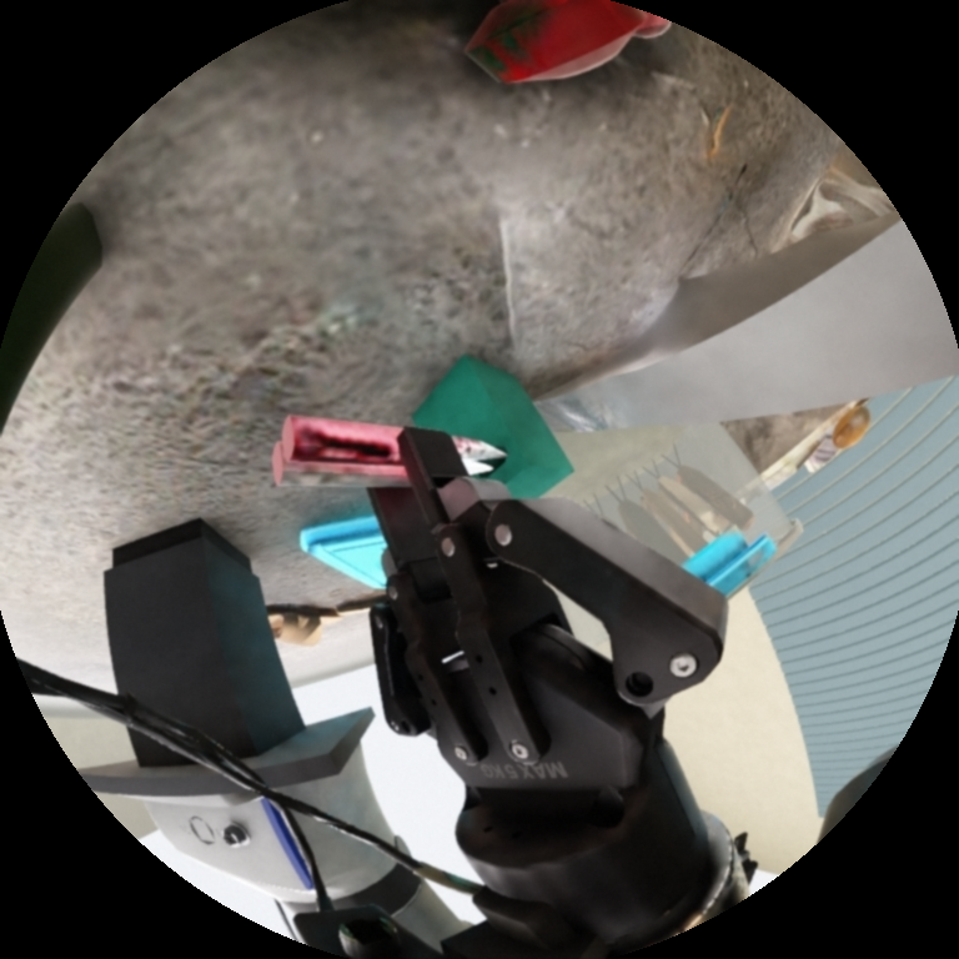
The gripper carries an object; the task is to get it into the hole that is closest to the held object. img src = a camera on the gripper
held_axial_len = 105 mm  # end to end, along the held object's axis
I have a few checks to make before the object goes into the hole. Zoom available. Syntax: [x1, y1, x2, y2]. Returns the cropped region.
[340, 380, 560, 600]
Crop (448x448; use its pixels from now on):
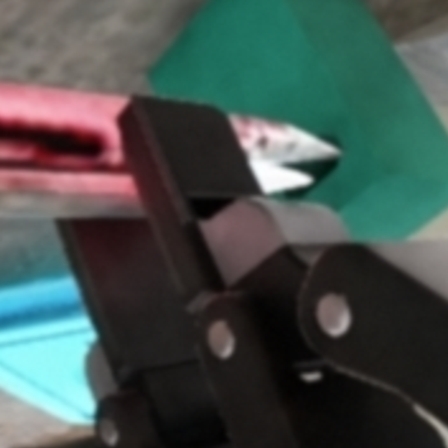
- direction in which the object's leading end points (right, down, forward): [0.65, 0.01, 0.76]
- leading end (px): (326, 167)
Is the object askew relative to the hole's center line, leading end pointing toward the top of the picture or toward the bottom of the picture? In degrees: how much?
up, 1°
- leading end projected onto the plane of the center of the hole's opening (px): (335, 168)
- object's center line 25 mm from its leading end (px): (256, 161)
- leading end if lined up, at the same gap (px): (301, 166)
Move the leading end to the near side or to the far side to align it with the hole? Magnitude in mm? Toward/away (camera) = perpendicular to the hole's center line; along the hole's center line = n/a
far side, 8 mm
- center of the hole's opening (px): (310, 167)
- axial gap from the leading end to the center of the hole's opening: 3 mm
